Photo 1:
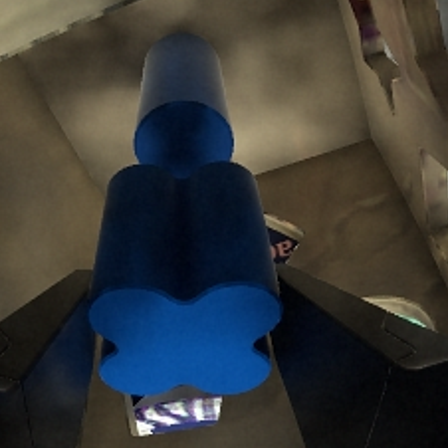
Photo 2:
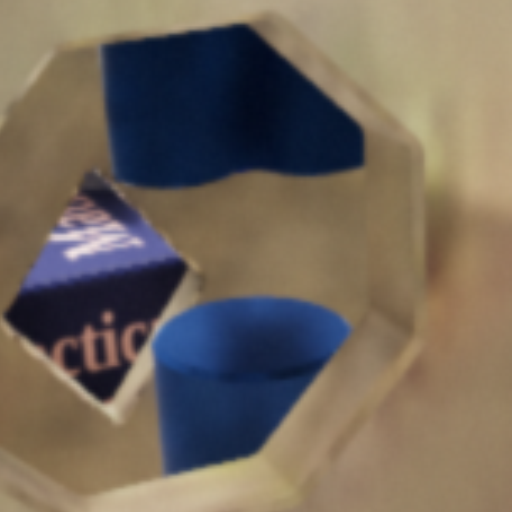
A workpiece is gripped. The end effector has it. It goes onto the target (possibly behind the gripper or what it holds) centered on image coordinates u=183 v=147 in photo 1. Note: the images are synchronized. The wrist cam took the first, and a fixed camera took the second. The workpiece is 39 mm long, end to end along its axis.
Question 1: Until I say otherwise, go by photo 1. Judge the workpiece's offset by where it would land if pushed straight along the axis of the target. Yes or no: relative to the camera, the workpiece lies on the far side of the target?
Yes
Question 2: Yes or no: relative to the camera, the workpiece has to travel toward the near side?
Yes
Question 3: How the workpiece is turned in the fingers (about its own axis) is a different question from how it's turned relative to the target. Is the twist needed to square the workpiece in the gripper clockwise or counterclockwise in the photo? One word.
clockwise
